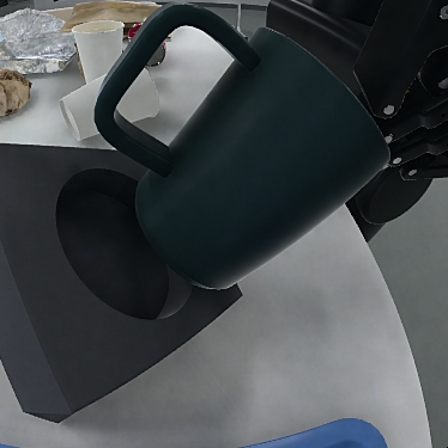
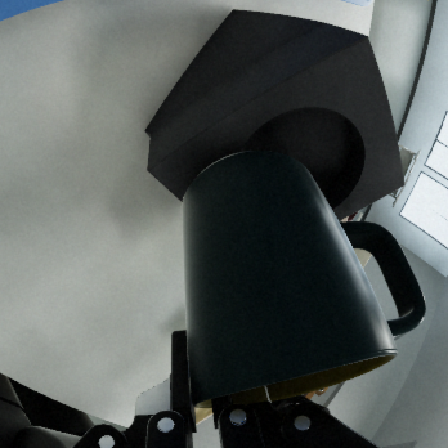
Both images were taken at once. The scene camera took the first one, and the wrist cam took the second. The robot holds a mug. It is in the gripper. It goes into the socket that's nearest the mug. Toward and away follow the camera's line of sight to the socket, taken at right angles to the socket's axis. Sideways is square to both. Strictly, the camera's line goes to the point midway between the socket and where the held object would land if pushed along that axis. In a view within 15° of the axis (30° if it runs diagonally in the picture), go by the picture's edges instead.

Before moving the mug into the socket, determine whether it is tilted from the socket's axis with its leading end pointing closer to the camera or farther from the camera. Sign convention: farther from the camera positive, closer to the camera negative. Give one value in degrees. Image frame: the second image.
-5

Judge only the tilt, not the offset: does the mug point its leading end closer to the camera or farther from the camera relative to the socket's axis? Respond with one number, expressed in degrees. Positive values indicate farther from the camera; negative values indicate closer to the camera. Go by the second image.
-5

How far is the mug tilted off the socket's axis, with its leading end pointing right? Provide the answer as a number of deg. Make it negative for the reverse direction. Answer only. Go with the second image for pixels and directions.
2

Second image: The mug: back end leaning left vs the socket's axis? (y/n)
yes
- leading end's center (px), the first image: (186, 232)
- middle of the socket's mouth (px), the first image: (134, 236)
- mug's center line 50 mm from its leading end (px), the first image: (254, 169)
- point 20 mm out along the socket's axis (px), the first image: (162, 213)
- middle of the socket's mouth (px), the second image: (303, 173)
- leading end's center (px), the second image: (248, 200)
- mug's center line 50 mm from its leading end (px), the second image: (270, 278)
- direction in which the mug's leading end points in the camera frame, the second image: [-0.11, -0.82, 0.57]
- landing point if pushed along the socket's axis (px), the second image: (246, 195)
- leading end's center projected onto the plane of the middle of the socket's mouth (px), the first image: (180, 236)
